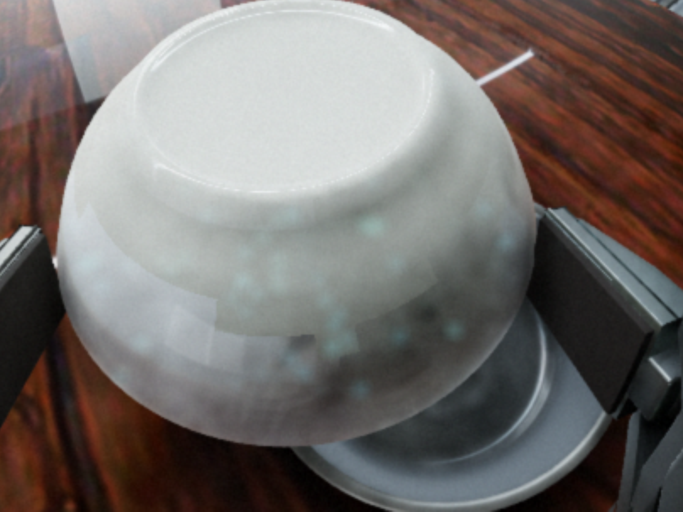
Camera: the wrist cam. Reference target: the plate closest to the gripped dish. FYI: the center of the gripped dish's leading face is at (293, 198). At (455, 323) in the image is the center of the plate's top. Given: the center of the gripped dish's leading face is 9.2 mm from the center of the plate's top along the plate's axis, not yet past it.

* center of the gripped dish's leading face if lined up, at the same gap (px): (466, 303)
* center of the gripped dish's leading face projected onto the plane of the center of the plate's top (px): (295, 223)
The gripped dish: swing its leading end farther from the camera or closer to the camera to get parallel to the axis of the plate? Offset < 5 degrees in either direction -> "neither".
neither
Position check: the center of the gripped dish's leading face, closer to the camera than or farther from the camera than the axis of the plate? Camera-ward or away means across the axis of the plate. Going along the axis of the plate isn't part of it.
farther
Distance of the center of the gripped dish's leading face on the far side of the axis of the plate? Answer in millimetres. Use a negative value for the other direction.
18.6
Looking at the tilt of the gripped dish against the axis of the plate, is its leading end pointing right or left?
right
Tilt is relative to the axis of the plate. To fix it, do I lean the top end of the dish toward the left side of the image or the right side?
Right side
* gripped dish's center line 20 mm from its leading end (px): (287, 128)
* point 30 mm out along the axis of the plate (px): (499, 241)
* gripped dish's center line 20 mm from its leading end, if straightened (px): (290, 128)
